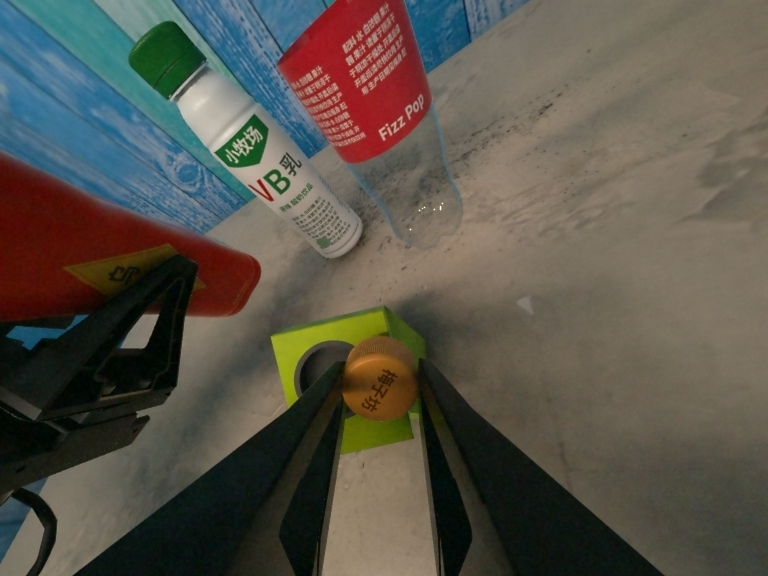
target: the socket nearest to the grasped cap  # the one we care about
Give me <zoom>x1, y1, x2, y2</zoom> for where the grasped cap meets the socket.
<zoom>290, 210, 560, 480</zoom>
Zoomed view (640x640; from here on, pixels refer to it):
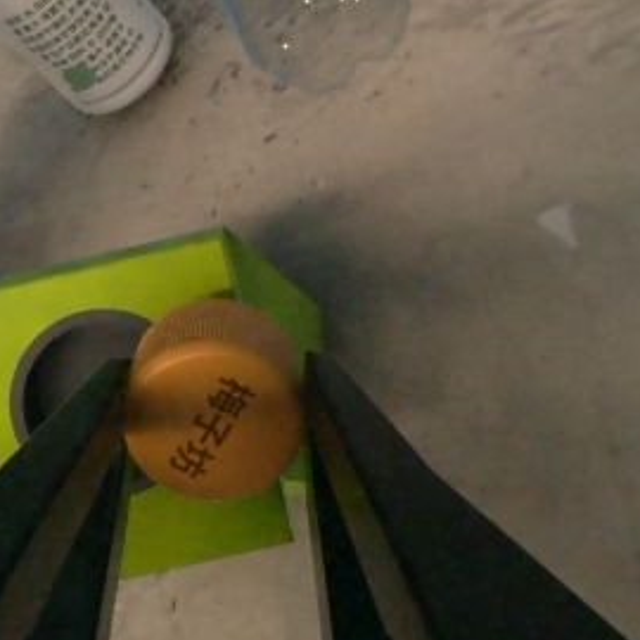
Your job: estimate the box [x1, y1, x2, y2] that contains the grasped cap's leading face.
[134, 297, 298, 442]
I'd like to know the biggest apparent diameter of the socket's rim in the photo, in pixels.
166 px
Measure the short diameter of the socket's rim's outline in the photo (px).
163 px
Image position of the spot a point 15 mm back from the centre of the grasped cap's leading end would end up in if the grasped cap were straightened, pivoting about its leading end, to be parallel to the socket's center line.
(214, 408)
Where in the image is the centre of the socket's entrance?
(105, 404)
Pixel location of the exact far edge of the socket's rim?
(80, 482)
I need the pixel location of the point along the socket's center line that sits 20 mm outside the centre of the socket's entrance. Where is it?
(77, 456)
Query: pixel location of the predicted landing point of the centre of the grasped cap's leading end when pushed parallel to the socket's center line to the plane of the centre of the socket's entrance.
(217, 358)
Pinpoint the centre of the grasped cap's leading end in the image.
(216, 373)
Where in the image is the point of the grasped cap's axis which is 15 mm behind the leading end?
(213, 428)
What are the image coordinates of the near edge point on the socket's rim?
(130, 325)
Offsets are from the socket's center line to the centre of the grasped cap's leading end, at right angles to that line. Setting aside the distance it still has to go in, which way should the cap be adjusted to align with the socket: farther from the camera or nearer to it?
Farther
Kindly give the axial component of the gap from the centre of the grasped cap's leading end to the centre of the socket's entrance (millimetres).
7.7 mm
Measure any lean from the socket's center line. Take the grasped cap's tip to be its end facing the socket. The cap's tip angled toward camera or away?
toward
